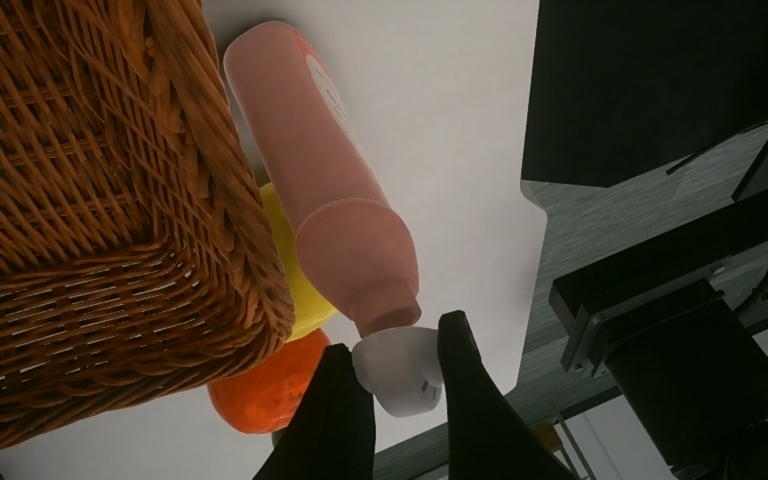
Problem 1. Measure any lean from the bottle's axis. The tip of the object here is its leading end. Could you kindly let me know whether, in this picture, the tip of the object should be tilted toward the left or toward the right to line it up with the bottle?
The tip should be tilted toward the left.
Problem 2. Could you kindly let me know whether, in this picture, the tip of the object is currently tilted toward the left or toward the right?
The tip is tilted toward the right.
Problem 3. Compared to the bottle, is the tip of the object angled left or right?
Right.
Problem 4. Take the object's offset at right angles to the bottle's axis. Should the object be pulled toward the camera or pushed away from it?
pulled
